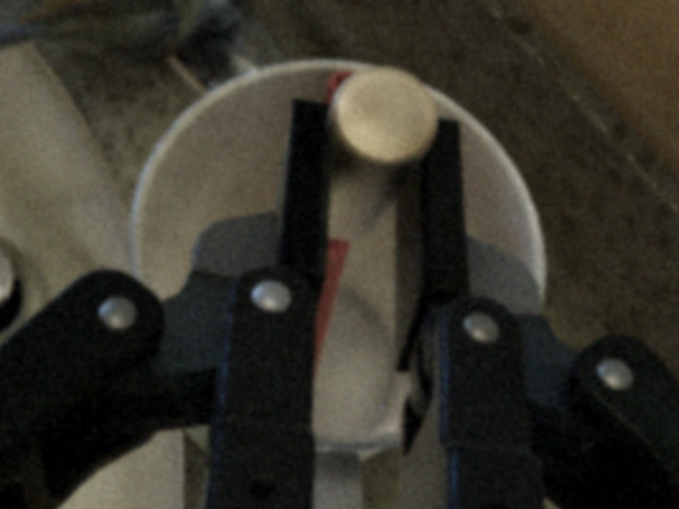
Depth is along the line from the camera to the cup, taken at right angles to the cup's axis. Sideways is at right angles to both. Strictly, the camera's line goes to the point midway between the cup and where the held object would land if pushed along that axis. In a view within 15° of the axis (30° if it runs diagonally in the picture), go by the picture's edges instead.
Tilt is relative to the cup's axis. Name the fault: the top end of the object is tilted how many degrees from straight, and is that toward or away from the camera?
10 degrees toward the camera
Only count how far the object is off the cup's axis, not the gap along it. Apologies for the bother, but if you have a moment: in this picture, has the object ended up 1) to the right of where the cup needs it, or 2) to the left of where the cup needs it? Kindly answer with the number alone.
2
